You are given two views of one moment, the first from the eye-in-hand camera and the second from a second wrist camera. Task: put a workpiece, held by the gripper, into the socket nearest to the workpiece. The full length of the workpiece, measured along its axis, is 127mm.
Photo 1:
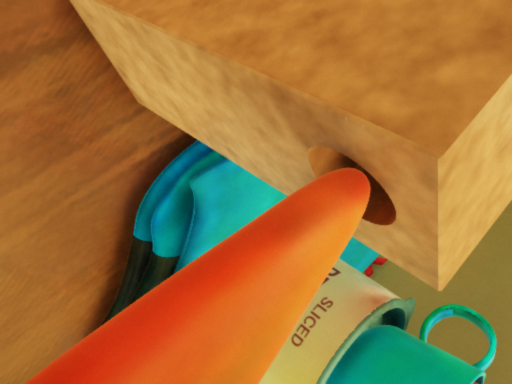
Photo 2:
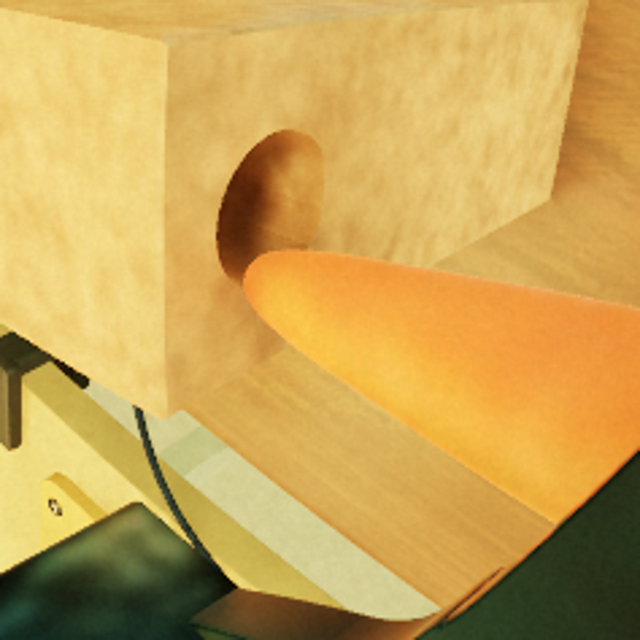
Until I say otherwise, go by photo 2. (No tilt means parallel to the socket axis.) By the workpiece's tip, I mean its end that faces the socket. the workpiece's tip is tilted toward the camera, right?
yes
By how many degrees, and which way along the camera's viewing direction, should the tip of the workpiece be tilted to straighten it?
3° away from the camera
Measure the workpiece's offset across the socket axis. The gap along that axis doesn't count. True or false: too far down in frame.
True
